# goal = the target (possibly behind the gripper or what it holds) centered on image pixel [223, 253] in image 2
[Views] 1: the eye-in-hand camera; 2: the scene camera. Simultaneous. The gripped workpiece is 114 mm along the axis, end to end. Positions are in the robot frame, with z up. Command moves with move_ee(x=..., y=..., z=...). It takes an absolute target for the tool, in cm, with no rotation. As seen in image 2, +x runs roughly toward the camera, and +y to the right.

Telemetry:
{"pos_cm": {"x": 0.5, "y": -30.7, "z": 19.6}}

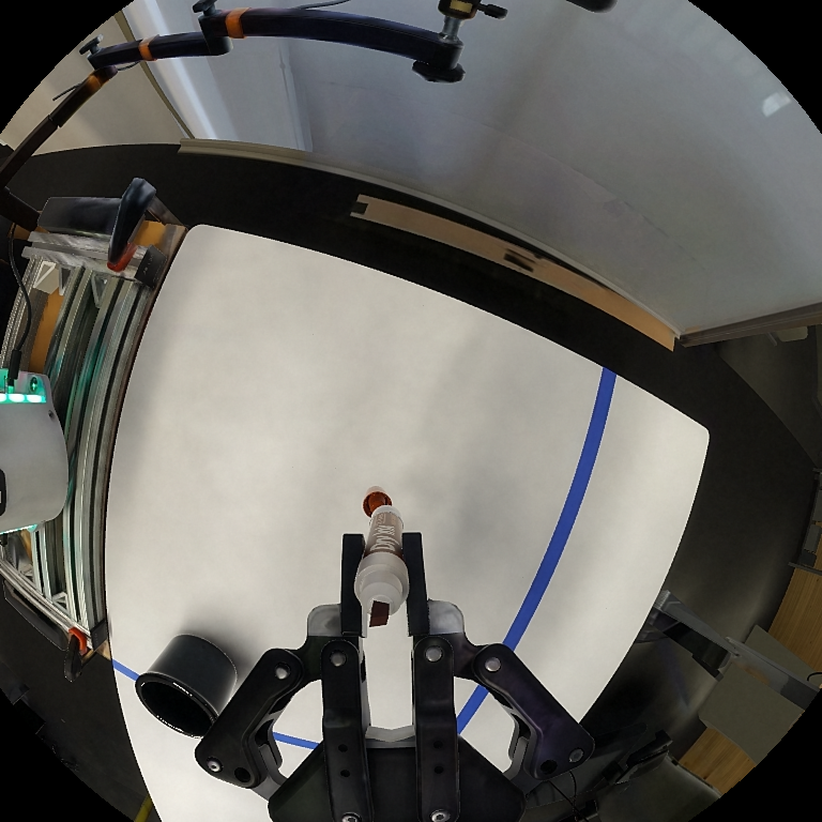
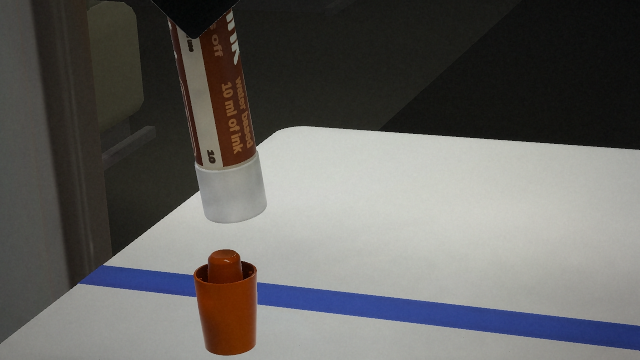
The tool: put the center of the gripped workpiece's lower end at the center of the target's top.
move_ee(x=0.9, y=-31.1, z=18.4)
